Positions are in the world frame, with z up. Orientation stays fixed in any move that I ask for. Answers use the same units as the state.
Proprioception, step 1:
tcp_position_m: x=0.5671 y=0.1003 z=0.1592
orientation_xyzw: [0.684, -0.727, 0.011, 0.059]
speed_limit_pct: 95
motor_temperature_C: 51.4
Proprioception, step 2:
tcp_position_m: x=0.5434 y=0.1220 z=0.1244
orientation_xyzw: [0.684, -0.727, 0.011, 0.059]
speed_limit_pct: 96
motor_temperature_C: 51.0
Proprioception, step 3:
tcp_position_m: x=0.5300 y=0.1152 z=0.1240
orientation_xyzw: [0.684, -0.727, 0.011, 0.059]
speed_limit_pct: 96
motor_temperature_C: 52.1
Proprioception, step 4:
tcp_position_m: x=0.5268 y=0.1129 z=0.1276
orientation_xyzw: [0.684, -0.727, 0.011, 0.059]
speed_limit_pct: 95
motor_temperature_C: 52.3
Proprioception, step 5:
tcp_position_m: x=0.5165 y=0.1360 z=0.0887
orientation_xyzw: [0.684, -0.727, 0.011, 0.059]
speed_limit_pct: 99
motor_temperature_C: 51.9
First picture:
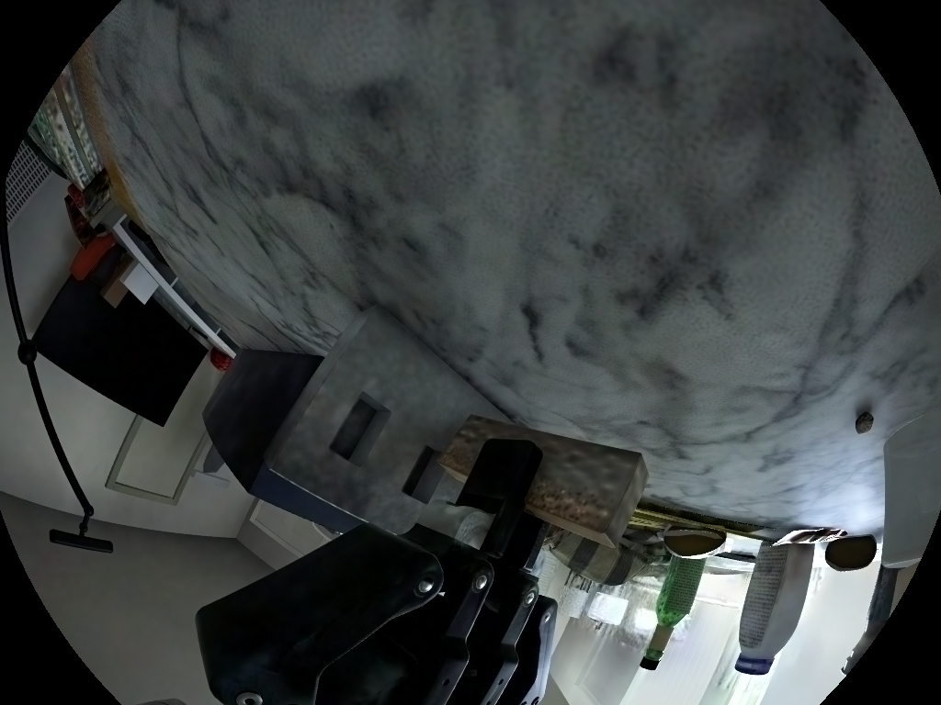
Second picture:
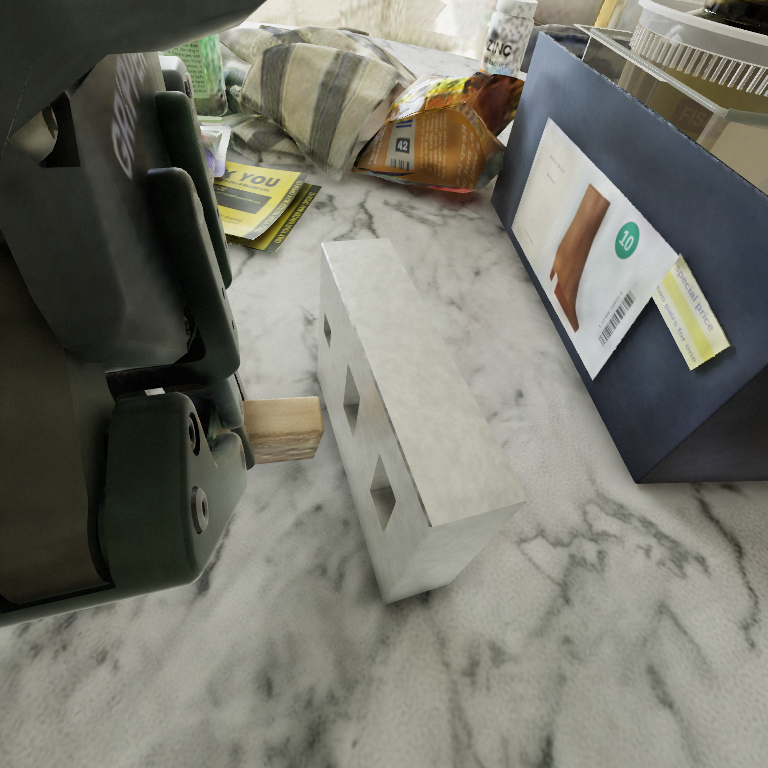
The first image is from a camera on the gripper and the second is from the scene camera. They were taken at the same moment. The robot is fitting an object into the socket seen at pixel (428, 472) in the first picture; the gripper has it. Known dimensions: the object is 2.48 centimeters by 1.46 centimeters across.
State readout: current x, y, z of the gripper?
x=0.5165 y=0.1360 z=0.0887
